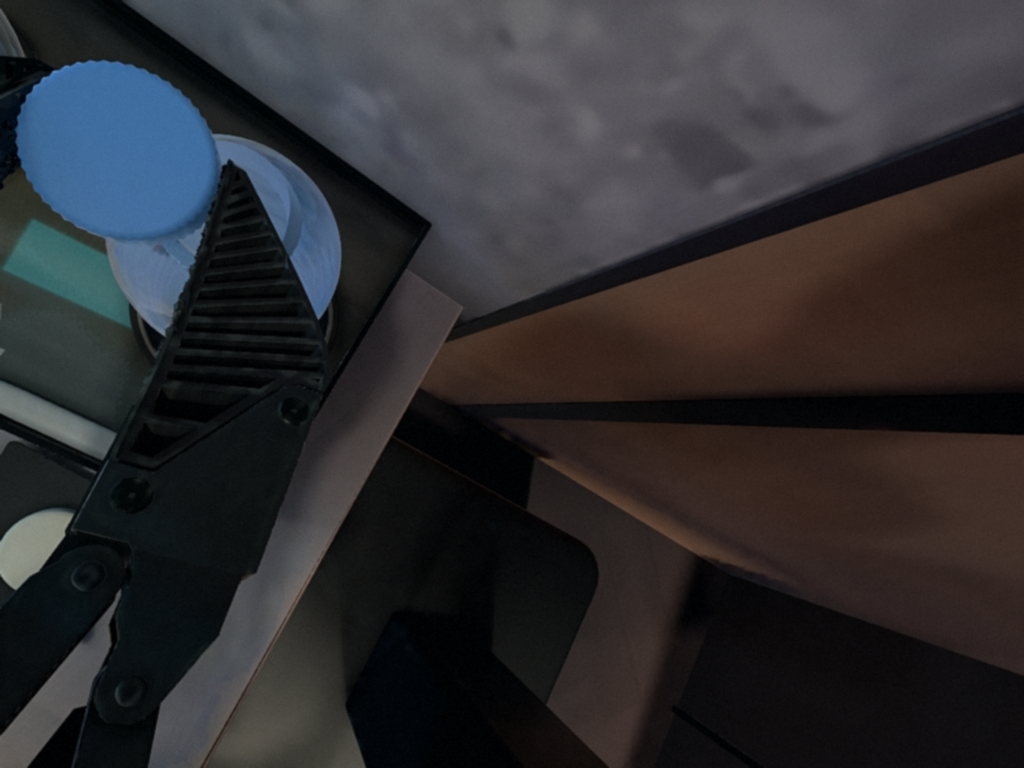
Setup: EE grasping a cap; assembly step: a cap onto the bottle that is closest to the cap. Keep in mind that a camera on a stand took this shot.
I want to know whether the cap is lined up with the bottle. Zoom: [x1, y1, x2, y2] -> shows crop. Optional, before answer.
[0, 0, 420, 420]
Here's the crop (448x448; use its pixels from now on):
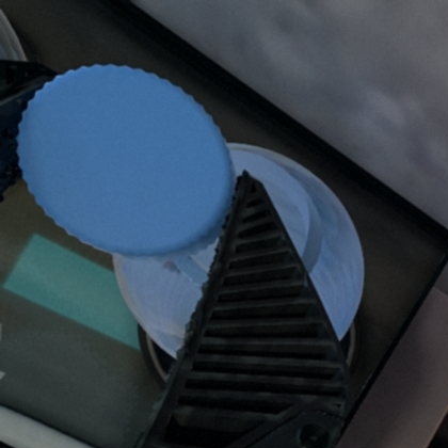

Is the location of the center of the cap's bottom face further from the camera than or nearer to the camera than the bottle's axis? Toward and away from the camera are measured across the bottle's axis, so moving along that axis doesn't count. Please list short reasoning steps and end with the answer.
Lower end at (145, 178), bottle at (243, 212)
Gap along the axis ≈ 6.3 mm
Pushed straight on, it lands at (151, 190)
Its miss has a component of 30.7 px further from the camera
Scale that way ≈ 5.21 px/mm
Offset = 30.7 / 5.21 = 5.9 mm
Answer: Further

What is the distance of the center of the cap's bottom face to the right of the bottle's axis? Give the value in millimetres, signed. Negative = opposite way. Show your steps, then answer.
Lower end at (145, 178), bottle at (243, 212)
Gap along the axis ≈ 6.3 mm
Pushed straight on, it lands at (151, 190)
Its miss has a component of 84.1 px to the left
Scale that way ≈ 5.63 px/mm
Offset = 84.1 / 5.63 = 14.9 mm
Answer: -14.9

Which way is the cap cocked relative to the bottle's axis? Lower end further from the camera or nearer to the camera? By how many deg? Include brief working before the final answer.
Lower end at (145, 178)
10 mm back along its center line: (134, 166)
If it were straight, that would be at (135, 156)
The difference has a component of 10.5 px nearer to the camera
At about 6.14 px/mm, that's 10.5 / 6.14 = 1.7 mm
Its tail end leans asin(1.7 / 10) = 10° that way, so its lower end points further from the camera
Answer: 10° further

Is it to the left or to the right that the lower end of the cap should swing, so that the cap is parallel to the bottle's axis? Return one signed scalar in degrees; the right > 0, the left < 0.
-4

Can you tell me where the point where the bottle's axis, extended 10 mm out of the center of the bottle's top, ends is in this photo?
(241, 194)
